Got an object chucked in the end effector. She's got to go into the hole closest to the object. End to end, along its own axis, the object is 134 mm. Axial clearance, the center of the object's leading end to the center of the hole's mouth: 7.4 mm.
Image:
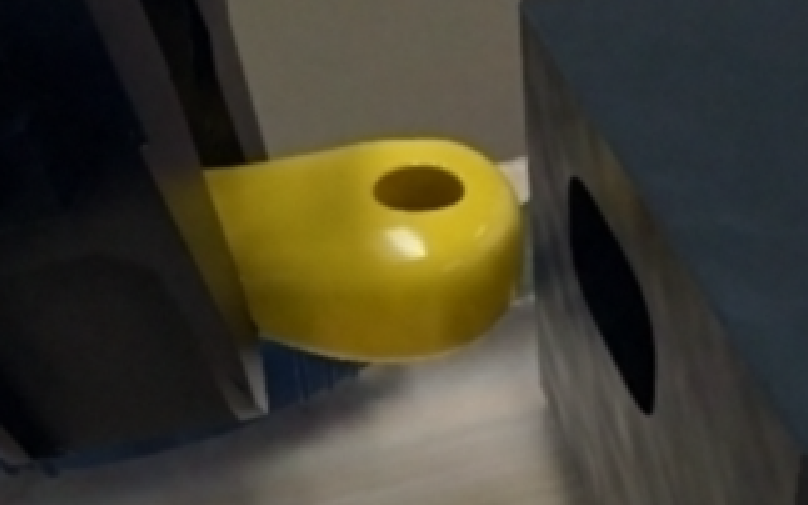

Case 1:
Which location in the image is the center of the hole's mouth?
[608, 290]
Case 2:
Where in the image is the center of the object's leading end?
[523, 237]
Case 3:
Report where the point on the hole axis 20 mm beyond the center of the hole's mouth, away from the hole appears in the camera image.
[429, 330]
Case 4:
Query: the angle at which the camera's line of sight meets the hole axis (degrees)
75.9 degrees
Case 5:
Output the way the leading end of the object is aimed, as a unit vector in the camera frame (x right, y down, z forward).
[1.00, -0.05, 0.09]
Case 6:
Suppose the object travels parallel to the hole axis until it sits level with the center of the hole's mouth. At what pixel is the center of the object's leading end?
[586, 224]
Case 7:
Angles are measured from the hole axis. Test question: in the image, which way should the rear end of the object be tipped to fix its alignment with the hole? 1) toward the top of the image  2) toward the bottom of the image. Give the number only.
2
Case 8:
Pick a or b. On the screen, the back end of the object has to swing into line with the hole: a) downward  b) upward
a
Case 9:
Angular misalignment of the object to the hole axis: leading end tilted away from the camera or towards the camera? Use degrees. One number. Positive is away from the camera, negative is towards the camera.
-4.8
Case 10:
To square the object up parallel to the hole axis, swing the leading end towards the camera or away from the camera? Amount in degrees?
away, 4.8 degrees
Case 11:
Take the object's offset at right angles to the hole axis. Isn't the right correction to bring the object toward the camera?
Yes
